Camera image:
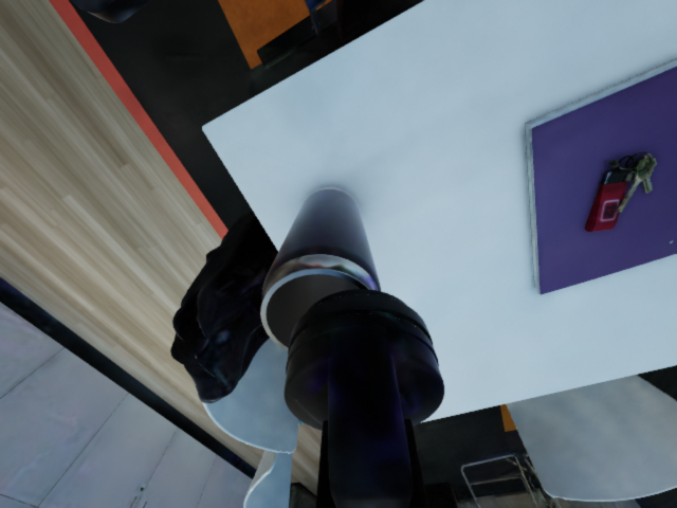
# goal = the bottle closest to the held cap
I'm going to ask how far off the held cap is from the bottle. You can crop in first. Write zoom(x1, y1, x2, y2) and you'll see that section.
zoom(120, 128, 500, 508)
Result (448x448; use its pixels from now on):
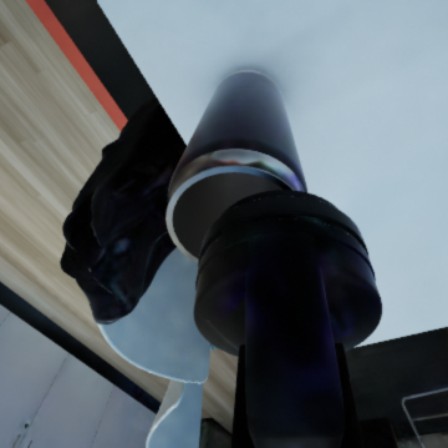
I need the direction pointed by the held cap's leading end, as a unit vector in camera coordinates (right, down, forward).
[0.00, -0.53, 0.85]
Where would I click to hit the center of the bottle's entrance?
(236, 226)
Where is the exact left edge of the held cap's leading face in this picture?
(212, 242)
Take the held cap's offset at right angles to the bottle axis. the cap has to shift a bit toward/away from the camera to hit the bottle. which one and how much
away, 1.6 mm
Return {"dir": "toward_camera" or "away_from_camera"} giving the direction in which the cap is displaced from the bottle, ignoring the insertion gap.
{"dir": "toward_camera"}
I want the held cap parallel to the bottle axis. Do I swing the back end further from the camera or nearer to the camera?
nearer
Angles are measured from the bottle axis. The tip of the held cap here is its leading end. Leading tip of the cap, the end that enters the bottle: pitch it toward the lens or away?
Away
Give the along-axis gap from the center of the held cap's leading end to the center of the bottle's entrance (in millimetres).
13.3 mm
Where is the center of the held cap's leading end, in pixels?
(280, 242)
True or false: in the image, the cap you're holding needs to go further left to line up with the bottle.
True
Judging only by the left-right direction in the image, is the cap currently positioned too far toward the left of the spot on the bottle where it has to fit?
No
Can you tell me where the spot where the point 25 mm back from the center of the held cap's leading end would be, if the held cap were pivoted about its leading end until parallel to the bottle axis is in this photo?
(284, 287)
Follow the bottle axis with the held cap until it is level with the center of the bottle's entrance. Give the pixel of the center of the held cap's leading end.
(278, 224)
